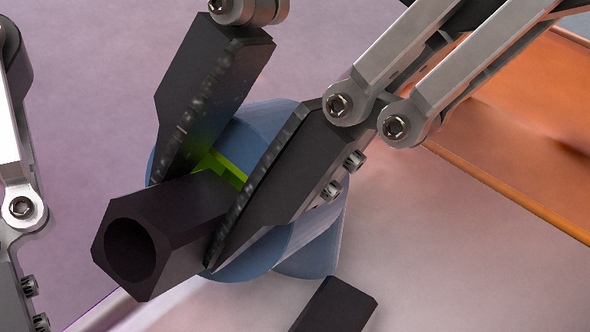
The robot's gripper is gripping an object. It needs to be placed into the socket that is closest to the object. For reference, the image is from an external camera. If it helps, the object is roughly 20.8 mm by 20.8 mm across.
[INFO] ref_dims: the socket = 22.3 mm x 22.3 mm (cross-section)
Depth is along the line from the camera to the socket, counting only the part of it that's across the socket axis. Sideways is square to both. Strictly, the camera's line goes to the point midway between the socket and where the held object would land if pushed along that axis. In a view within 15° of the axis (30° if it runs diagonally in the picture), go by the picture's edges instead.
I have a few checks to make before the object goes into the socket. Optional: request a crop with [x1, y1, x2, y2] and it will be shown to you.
[100, 110, 310, 320]
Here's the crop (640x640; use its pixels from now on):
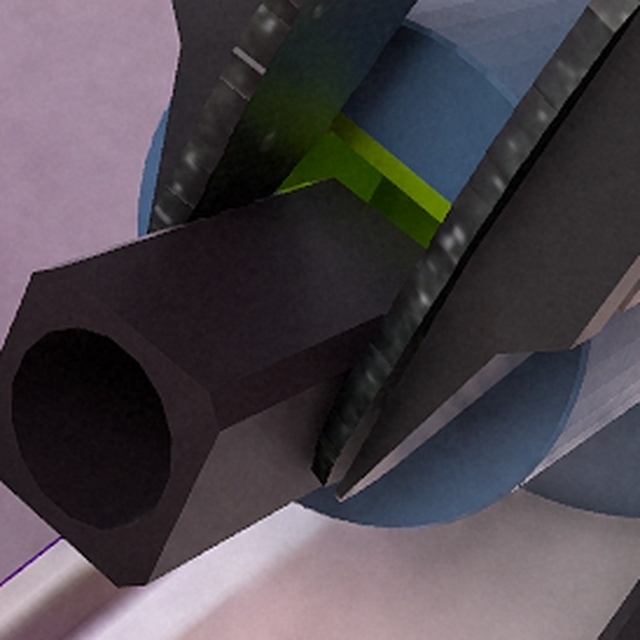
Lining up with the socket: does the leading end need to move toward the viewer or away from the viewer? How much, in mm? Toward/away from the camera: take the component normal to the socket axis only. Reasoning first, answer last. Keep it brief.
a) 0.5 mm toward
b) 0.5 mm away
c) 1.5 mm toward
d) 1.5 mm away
Leading end at [365, 306], socket at [348, 274]
Gap along the axis ≈ 1.5 mm
Pushed straight in, it lands at [374, 302]
Its miss has a component of 12.4 px toward the viewer
Scale that way ≈ 8.3 px/mm
Offset = 12.4 / 8.3 = 1.5 mm
Final answer: d
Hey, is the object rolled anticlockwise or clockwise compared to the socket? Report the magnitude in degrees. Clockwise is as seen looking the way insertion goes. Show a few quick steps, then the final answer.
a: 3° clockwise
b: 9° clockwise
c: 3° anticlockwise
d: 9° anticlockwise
Across its leading end, its midline runs from [292, 247] to [441, 367]
Matched to the socket, that would run from [294, 243] to [439, 371]
So it's rolled about 3° anticlockwise
Final answer: c
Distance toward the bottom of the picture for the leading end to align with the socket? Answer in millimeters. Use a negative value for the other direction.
-3.6
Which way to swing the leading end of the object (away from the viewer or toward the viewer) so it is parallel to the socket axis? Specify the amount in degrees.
away, 2°
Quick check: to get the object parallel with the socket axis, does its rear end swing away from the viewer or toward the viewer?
toward
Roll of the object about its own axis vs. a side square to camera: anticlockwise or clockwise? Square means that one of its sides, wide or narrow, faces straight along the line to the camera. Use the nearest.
anticlockwise
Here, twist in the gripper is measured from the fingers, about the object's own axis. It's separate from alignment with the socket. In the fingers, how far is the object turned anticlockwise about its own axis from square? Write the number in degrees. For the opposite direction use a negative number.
7
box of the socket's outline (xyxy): [221, 117, 484, 428]
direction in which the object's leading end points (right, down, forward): [0.46, -0.19, 0.87]
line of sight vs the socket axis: 36°
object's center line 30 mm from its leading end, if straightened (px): [171, 396]
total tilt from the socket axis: 2°
